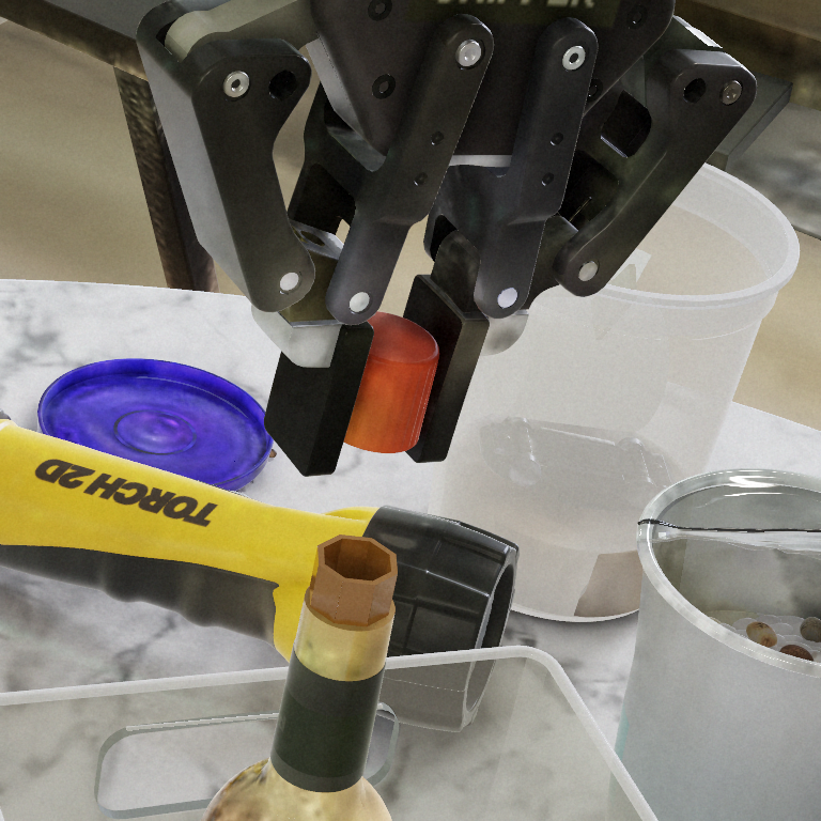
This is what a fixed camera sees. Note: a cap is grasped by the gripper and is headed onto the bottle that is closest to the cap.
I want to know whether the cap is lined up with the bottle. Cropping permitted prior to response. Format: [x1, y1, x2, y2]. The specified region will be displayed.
[140, 250, 580, 690]
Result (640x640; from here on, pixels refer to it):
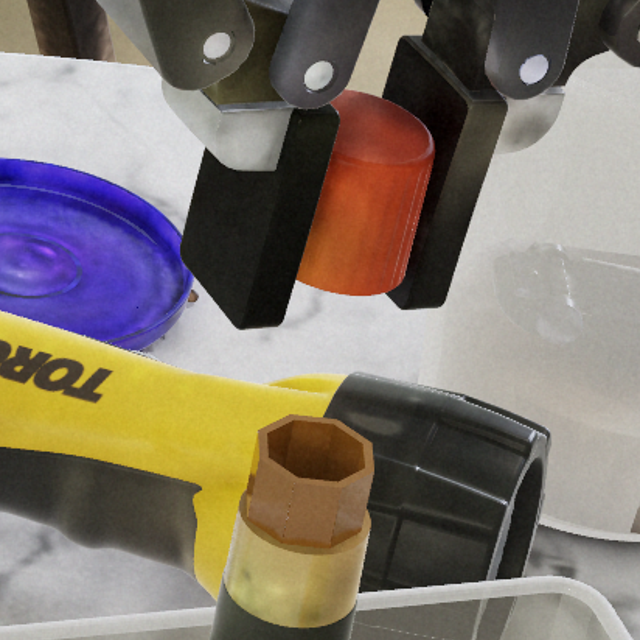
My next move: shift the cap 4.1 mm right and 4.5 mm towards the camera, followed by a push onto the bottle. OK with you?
Not yet. Swing the cap's rear end 6 degrees left and 2 degrees towards the camera, pivoting on its bottom. Then make that move, and push it straight on.
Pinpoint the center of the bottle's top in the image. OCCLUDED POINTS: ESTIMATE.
[315, 450]
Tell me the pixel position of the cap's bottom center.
[328, 252]
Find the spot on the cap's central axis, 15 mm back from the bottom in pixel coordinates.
[356, 167]
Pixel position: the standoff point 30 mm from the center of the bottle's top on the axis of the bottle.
[349, 286]
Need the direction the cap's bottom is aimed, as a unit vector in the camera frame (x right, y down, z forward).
[-0.28, 0.83, 0.49]
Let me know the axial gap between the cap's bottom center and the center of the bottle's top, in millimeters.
32.2
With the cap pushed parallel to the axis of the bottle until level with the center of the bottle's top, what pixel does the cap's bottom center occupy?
[293, 428]
